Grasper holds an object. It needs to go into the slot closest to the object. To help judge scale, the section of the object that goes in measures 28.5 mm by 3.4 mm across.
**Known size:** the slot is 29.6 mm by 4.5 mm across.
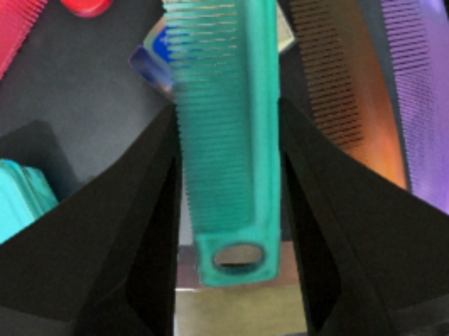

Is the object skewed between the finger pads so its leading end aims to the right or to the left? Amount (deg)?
0°

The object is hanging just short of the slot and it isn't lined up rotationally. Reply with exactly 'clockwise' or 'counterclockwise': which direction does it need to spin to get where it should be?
clockwise

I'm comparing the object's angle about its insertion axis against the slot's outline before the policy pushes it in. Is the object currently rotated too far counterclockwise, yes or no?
Yes.

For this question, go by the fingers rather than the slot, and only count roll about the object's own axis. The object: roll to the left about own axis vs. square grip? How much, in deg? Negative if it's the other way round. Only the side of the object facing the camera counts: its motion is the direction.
-6

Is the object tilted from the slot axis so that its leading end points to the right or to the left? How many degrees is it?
right, 3°

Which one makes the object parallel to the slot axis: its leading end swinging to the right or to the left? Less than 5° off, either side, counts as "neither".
neither

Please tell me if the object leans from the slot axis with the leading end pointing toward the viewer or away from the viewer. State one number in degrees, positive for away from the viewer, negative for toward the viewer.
+10

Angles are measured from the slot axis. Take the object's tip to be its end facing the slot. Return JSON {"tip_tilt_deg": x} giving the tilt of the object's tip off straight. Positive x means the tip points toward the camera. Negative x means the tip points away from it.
{"tip_tilt_deg": -10}

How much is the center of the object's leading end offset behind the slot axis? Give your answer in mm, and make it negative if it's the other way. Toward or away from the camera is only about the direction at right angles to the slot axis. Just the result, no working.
-20.5

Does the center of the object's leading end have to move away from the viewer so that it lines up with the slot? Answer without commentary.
yes

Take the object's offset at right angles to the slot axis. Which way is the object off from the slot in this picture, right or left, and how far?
Right, 4.1 mm

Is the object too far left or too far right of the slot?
right

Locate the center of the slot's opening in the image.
[229, 266]

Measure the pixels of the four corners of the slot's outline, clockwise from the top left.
[194, 263], [265, 261], [266, 268], [193, 270]

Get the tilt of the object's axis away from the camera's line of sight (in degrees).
36°

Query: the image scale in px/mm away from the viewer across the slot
1.4

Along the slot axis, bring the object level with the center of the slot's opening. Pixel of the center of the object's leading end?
[240, 298]

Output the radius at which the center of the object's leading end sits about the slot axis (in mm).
20.9 mm
